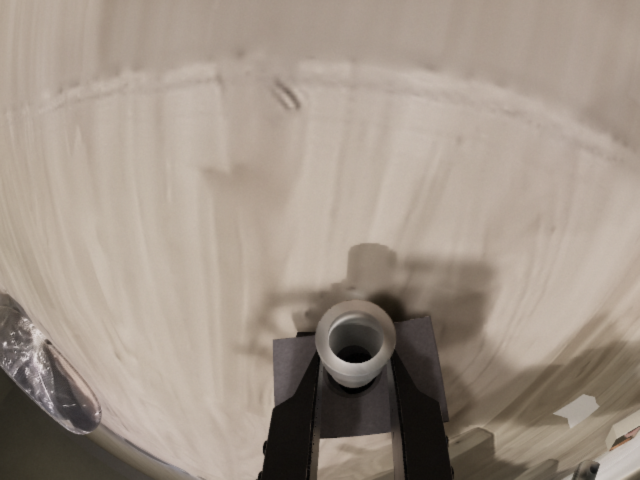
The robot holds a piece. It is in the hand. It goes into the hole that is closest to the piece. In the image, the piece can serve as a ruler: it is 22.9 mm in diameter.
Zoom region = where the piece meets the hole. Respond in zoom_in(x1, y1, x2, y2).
zoom_in(280, 320, 400, 440)
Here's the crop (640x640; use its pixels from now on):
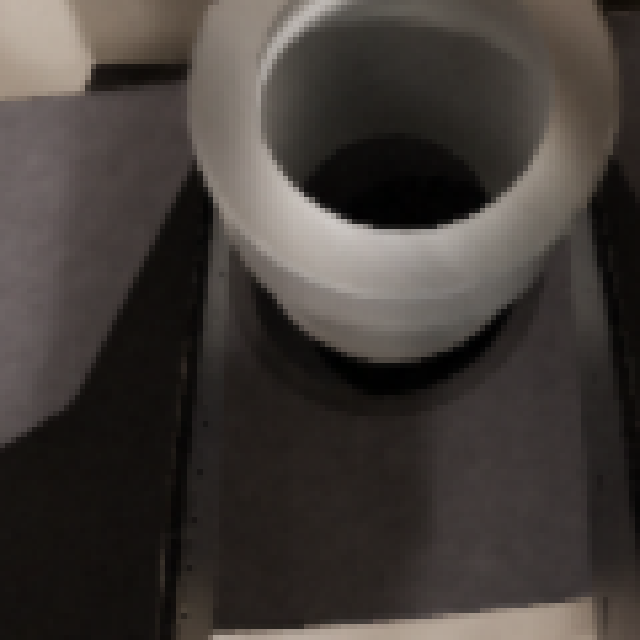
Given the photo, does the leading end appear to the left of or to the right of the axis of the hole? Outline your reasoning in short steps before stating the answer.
Leading end at (392, 232), hole at (384, 259)
Gap along the axis ≈ 15.4 mm
Pushed straight in, it lands at (417, 256)
Its miss has a component of 33.0 px right
Scale that way ≈ 11.59 px/mm
Offset = 33.0 / 11.59 = 2.8 mm
So: Right
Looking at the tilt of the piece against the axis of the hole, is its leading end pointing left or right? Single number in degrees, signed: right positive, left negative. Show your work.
Leading end at (392, 232)
30 mm back along its center line: (400, 139)
If it were straight, that would be at (324, 162)
The difference has a component of 75.8 px right
At about 16.74 px/mm, that's 75.8 / 16.74 = 4.5 mm
Its tail end leans asin(4.5 / 30) = 9° that way, so its leading end points left
So: -9
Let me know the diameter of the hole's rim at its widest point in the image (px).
277
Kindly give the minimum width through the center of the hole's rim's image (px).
264
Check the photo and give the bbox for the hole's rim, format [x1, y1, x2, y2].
[247, 126, 523, 395]
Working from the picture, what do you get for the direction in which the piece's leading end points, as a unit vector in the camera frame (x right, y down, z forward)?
[0.09, 0.56, 0.82]
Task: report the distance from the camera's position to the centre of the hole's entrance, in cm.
14.1 cm
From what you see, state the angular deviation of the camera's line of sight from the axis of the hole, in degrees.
11
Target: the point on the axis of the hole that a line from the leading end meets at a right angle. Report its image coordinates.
(356, 235)
